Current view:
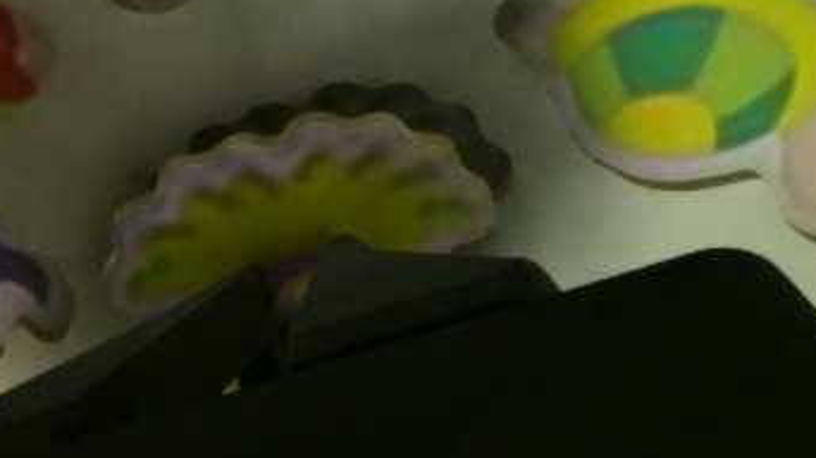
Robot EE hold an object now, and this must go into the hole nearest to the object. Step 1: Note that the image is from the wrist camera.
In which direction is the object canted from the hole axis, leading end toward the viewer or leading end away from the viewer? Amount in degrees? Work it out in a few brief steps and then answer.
If it were straight, the object would be seen about 31° from end-on
It's seen about 35° from end-on
Its back end leans 35 - 31 = 4° away from the viewer, so its leading end points toward the viewer
Answer: 4 deg toward
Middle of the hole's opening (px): [329, 244]
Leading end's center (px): [306, 271]
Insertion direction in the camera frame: [-0.04, -0.44, 0.90]
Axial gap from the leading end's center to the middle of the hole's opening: 7.0 mm
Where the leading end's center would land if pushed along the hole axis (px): [304, 249]
